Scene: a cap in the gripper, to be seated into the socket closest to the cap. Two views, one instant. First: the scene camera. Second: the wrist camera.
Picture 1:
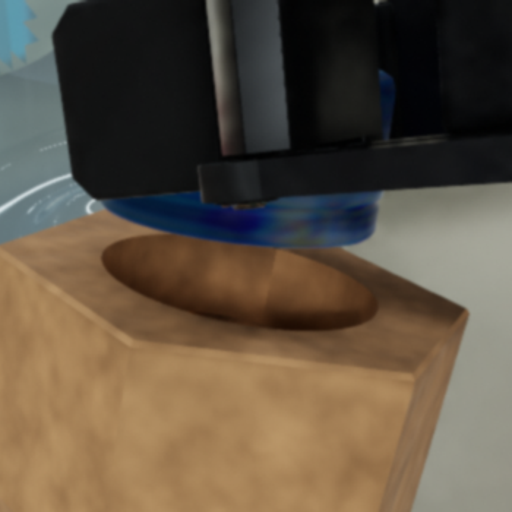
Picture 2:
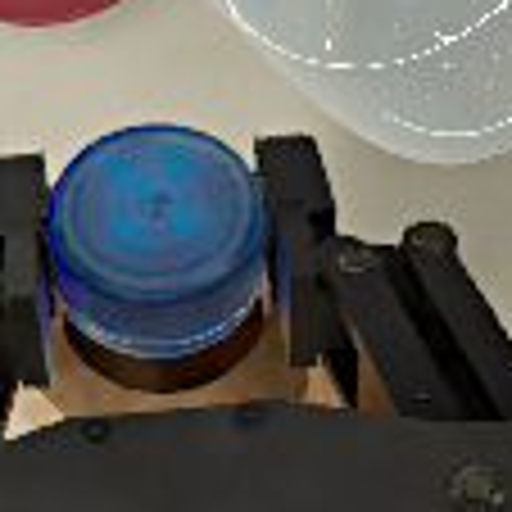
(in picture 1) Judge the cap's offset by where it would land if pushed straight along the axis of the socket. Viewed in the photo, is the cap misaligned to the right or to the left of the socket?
Left

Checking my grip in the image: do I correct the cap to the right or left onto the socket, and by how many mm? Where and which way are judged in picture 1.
Right, 1.8 mm

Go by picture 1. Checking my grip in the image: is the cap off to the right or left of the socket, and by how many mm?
Left, 1.8 mm

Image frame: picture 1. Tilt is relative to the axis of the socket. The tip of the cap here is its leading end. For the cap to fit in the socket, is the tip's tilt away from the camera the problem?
No

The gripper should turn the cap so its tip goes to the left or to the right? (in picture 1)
So the tip goes to the left.

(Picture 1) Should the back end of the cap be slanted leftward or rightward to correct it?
It should be slanted rightward.

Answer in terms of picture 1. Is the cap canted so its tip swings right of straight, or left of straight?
Right
